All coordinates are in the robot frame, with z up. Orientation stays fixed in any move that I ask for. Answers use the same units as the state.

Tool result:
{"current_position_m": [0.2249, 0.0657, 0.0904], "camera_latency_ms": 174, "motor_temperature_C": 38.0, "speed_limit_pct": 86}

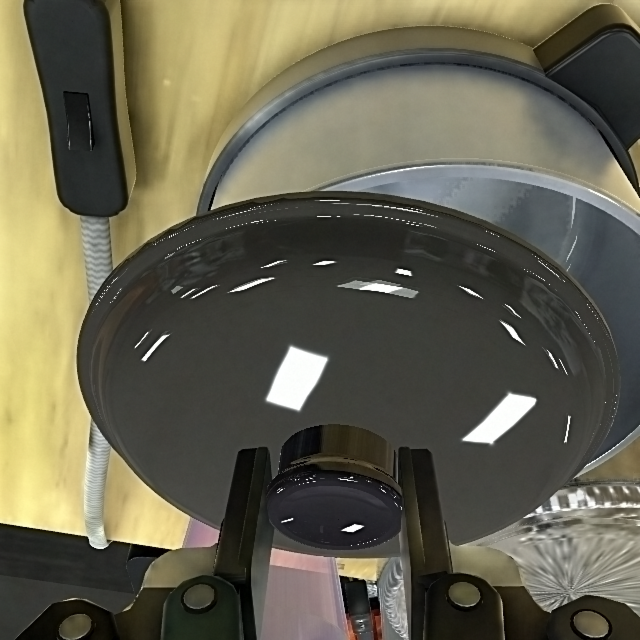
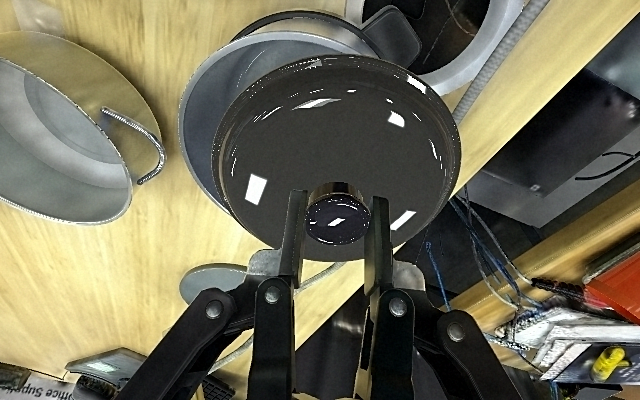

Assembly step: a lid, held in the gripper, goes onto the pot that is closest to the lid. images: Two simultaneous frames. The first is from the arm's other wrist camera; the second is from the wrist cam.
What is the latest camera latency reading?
174 ms

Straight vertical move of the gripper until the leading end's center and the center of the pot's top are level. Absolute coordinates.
[0.2249, 0.0657, 0.0805]
